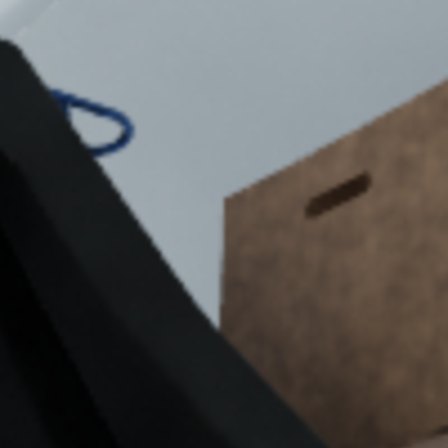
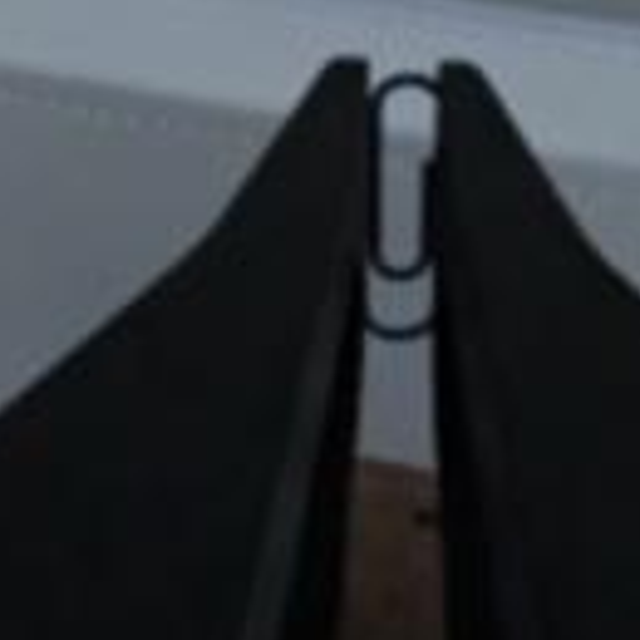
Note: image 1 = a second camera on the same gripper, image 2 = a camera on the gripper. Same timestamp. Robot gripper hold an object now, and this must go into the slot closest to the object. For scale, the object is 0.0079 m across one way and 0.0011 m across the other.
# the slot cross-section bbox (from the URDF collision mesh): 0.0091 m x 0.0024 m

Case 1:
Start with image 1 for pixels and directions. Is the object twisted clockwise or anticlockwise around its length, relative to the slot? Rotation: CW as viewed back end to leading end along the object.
Anticlockwise
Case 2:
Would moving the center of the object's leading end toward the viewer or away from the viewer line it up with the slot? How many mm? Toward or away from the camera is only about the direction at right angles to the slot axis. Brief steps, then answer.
Image 1: leading end at x=128, y=142, slot at x=337, y=195
Image 2: leading end at x=399, y=339, slot at x=458, y=524
Let g be the gap along the axis, d the offset away from image 1's camera, and s the offset downward in image 1
s ≈ 4.6 mm
In image 1 it looks 21.1 mm out along the axis: 0.77 g + 0.64 d - 0.01 s = 21.1
In image 2 it looks -9.9 mm across the axis (right is positive): -0.86 d - 0.51 s = -9.9
Solving: g = 20.2 mm, d = 8.8 mm
Answer: Toward, 8.8 mm
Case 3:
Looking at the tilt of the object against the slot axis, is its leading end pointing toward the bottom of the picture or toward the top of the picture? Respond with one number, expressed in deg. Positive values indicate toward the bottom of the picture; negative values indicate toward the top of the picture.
-8
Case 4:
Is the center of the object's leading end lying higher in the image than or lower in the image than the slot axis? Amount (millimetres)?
Lower, 4.6 mm
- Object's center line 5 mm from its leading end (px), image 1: x=85, y=128
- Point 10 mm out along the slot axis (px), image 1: x=269, y=161
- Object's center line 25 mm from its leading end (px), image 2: x=402, y=105
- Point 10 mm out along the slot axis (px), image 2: x=481, y=455
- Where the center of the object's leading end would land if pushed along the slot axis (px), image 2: x=360, y=489
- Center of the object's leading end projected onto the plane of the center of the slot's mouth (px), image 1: x=270, y=211
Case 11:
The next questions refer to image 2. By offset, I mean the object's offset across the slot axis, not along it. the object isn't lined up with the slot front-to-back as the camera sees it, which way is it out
back, away from the camera
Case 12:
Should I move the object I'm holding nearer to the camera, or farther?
I should move it nearer.
